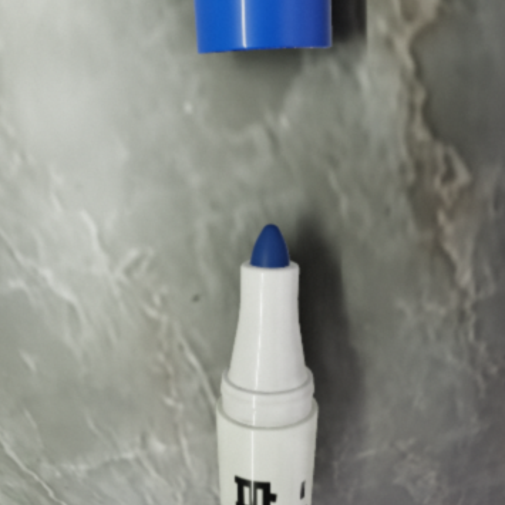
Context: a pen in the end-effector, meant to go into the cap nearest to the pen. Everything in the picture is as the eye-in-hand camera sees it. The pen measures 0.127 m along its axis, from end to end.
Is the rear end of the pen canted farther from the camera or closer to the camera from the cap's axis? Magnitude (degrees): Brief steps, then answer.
Leading end at (271, 223)
30 mm back along its center line: (266, 442)
If it were straight, that would be at (281, 414)
The difference has a component of 31.6 px closer to the camera
At about 4.8 px/mm, that's 31.6 / 4.8 = 6.6 mm
Its rear end leans asin(6.6 / 30) = 13° that way, so its leading end points farther from the camera
=> 13° closer
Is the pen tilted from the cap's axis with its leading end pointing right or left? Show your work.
Leading end at (271, 223)
30 mm back along its center line: (266, 442)
If it were straight, that would be at (281, 414)
The difference has a component of 16.0 px left
At about 6.86 px/mm, that's 16.0 / 6.86 = 2.3 mm
Its rear end leans asin(2.3 / 30) = 4° that way, so its leading end points right
=> right
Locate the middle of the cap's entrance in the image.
(264, 48)
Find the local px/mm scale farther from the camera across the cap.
0.1
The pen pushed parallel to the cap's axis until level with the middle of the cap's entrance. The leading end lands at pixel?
(262, 48)
